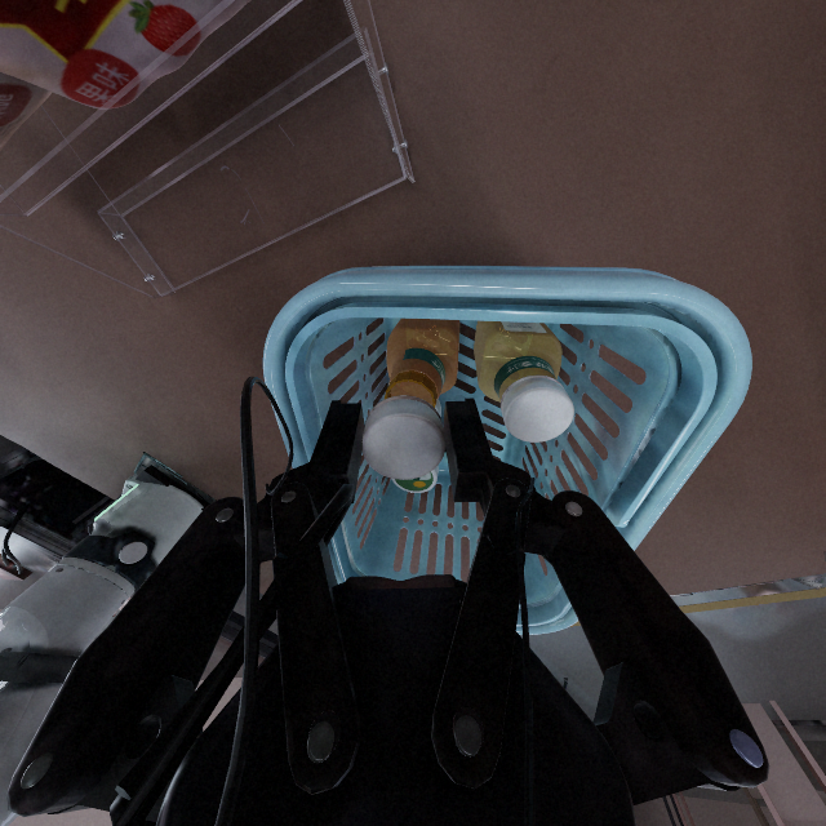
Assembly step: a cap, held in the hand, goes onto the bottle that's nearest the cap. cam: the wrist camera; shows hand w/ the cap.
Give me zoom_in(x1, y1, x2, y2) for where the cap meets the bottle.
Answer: zoom_in(330, 290, 510, 470)
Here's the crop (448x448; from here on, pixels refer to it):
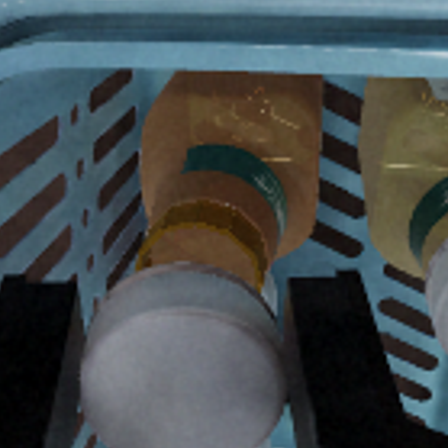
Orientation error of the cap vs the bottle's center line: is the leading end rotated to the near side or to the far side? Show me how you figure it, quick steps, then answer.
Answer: If it were straight, the cap would be seen about 38° from end-on
It's seen about 35° from end-on
Its back end leans 38 - 35 = 3° to the near side, so its leading end points to the far side
Final answer: Far side
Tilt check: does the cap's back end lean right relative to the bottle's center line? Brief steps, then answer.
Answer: Leading end at [183, 346]
10 mm back along its center line: [183, 376]
If it were straight, that would be at [174, 377]
The difference has a component of 8.1 px right
At about 5.25 px/mm, that's 8.1 / 5.25 = 1.5 mm
Its back end leans asin(1.5 / 10) = 9° that way, so its leading end points left
Final answer: Yes
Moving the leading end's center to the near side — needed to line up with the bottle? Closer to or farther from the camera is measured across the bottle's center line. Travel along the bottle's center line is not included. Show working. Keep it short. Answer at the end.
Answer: Leading end at [183, 346], bottle at [197, 281]
Gap along the axis ≈ 35.7 mm
Pushed straight on, it lands at [209, 261]
Its miss has a component of 22.2 px to the near side
Scale that way ≈ 3.44 px/mm
Offset = 22.2 / 3.44 = 6.5 mm
Final answer: No
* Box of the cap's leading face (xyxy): [87, 260, 280, 420]
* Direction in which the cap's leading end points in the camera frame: [-0.02, -0.52, 0.86]
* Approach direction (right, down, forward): [0.15, -0.54, 0.83]
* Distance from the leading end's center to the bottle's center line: 6.6 mm
